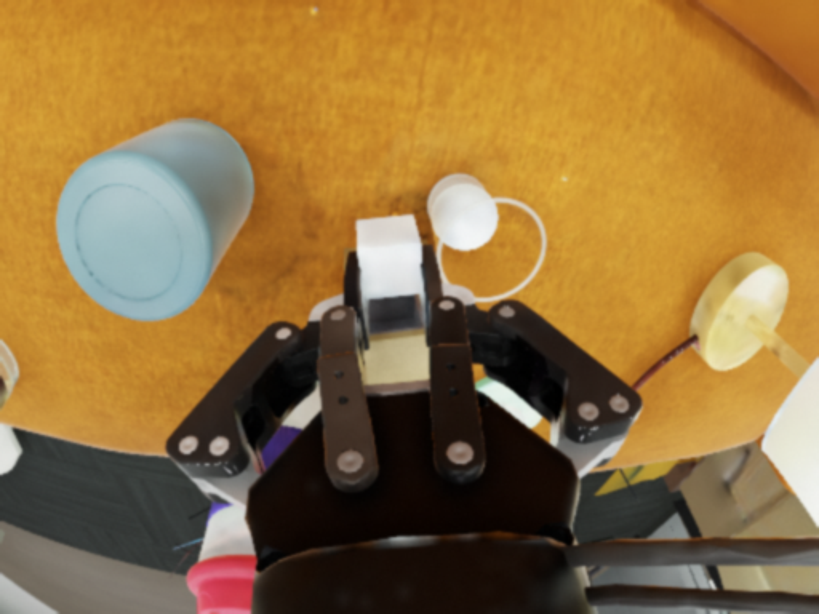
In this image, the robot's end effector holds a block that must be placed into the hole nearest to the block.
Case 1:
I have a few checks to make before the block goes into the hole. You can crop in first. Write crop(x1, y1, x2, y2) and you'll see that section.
crop(270, 210, 480, 420)
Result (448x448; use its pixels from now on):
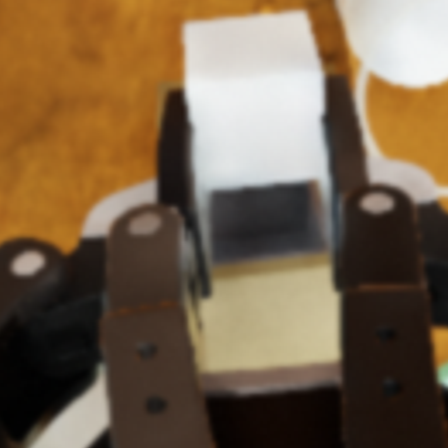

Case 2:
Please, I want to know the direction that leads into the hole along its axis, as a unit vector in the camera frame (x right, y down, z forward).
[0.05, 0.81, 0.58]

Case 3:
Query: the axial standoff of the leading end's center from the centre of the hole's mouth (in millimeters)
20

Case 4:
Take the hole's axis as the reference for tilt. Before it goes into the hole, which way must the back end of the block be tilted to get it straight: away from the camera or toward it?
The back end must be tilted 4.5° away from the camera.

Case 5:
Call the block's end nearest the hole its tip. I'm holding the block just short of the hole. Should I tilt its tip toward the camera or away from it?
Toward the camera.

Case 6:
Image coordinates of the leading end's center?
(258, 149)

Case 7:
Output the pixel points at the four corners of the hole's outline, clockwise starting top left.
(195, 193), (307, 180), (325, 248), (200, 263)

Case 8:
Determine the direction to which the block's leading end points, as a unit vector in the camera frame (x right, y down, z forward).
[0.04, 0.77, 0.64]

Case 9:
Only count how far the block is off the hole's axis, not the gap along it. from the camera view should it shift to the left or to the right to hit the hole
to the left

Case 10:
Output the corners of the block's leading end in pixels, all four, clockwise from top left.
(196, 122), (310, 110), (326, 179), (200, 193)

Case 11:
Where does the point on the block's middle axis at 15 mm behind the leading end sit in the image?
(252, 86)

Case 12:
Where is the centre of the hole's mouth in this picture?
(256, 219)

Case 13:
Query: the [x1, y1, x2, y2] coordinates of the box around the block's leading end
[196, 110, 326, 193]

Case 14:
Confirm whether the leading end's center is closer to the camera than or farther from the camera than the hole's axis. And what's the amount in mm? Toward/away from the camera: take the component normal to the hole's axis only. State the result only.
4 mm closer

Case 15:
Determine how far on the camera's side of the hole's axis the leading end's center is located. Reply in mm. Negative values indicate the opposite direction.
4

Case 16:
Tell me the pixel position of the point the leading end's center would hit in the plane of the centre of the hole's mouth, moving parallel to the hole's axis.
(265, 228)

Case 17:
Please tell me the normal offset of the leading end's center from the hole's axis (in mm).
4
